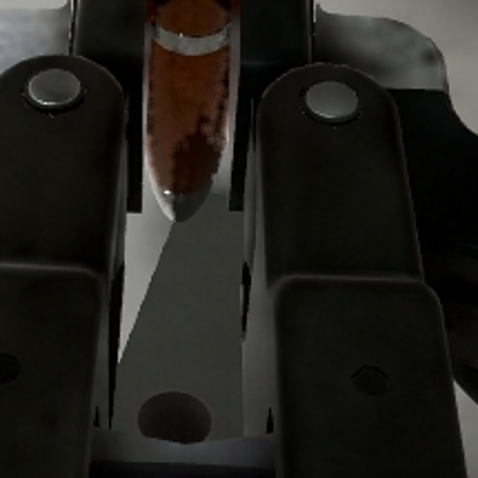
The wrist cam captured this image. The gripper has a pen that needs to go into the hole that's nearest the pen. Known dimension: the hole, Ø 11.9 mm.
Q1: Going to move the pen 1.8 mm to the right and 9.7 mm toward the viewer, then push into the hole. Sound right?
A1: No. Tilt the pen's tail end 22° away from the viewer, pivoting on its leading end. Then make that move, and slide it straight in.
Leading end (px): (179, 211)
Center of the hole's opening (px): (174, 420)
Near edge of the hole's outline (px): (172, 450)
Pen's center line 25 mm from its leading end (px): (185, 129)
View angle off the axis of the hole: 41°
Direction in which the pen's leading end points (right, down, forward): [-0.02, 0.55, 0.83]
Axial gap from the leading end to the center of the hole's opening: 35.1 mm
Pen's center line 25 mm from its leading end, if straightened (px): (189, 77)
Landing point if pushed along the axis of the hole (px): (166, 373)
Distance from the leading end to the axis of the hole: 9.8 mm
